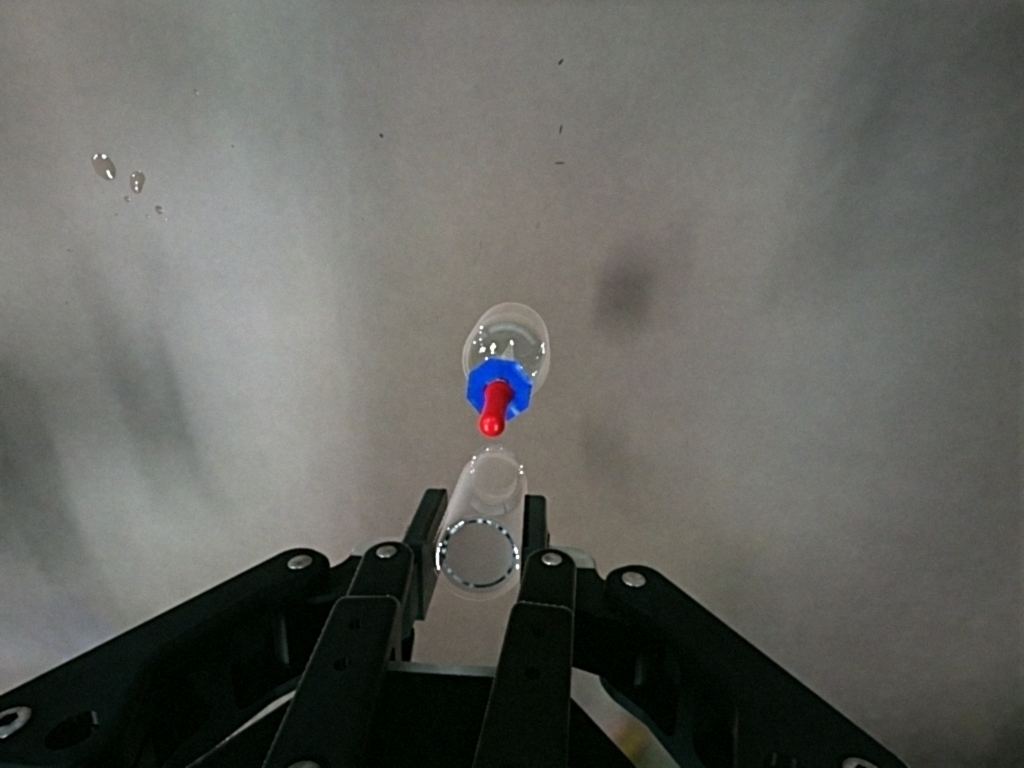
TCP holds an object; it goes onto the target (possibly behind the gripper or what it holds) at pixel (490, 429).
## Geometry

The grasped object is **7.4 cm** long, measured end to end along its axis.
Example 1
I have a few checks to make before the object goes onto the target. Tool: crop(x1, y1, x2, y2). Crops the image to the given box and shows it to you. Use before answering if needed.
crop(390, 370, 560, 540)
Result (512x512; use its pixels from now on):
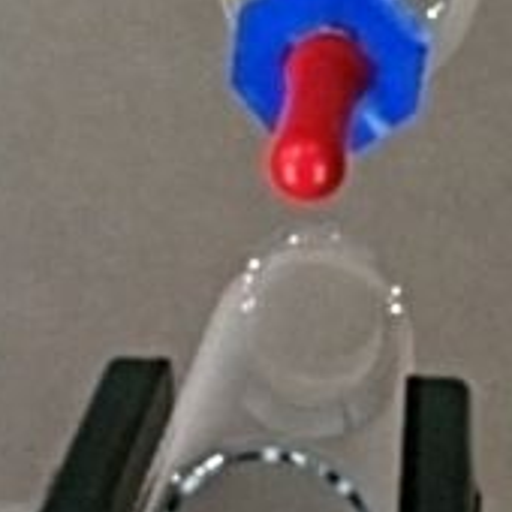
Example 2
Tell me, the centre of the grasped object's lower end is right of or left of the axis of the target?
right
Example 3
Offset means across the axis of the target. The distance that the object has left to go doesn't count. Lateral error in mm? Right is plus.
6.1 mm
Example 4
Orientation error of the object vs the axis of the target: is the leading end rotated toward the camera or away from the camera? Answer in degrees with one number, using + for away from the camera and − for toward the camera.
12.9
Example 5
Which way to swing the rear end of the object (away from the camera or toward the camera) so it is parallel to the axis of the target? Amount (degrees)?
away, 12.9°
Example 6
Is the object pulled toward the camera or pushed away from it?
pushed
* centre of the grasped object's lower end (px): (320, 298)
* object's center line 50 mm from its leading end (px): (287, 457)
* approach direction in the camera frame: [0.07, -0.39, 0.92]
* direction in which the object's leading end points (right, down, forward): [0.04, -0.17, 0.98]
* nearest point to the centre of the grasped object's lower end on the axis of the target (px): (282, 268)
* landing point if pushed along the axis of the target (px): (337, 206)
